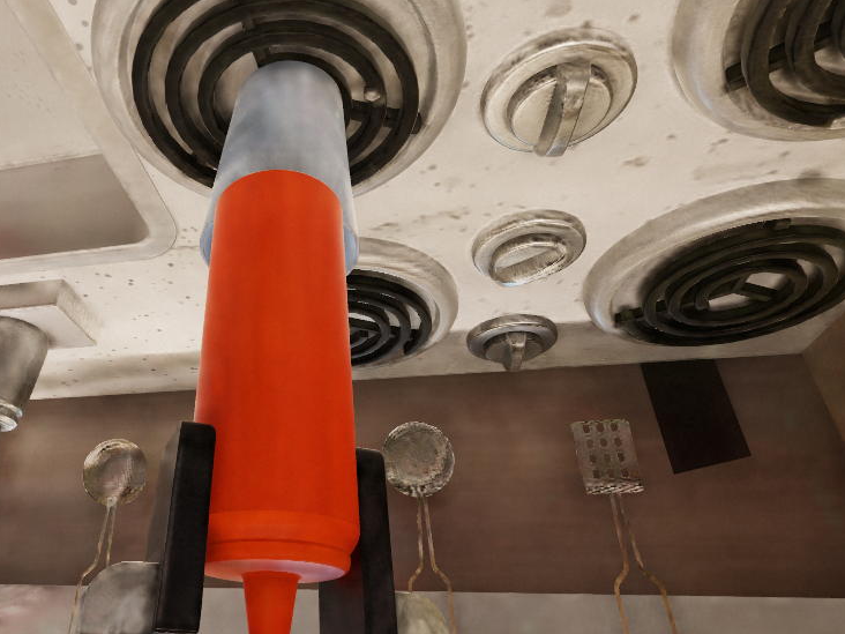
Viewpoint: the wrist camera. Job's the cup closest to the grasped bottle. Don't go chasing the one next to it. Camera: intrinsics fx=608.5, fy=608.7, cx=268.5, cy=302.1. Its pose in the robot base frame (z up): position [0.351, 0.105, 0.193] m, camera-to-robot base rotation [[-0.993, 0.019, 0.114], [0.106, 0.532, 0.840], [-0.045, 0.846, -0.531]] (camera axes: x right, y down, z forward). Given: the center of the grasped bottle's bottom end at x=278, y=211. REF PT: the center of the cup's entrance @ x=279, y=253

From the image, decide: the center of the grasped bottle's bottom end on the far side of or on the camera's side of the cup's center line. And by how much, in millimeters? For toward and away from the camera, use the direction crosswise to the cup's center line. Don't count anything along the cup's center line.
camera's side, 25 mm
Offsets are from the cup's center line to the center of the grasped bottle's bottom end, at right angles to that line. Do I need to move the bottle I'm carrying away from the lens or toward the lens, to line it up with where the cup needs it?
I need to move it away from the lens.
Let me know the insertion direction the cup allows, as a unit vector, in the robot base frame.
[0.00, 0.00, -1.00]
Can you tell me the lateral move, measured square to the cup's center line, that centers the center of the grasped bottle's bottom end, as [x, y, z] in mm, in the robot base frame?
[2.4, 24.7, 0.0]
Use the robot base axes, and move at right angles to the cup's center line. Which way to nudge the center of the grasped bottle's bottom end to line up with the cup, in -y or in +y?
+y
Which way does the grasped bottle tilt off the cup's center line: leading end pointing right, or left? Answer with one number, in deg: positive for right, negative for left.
-1
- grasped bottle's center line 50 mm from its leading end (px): x=274, y=385
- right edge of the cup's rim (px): x=355, y=256
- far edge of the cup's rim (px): x=276, y=294
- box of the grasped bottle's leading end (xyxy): [215, 166, 342, 250]
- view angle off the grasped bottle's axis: 49°
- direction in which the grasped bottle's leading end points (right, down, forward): [0.03, -0.84, 0.54]
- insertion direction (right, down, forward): [0.04, -0.85, 0.53]
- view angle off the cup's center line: 53°
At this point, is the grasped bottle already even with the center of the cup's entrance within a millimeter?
no
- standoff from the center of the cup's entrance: 5 mm
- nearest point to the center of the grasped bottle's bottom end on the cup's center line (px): x=278, y=266
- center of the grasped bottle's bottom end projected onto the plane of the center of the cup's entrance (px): x=279, y=197
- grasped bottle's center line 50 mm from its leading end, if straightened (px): x=270, y=386
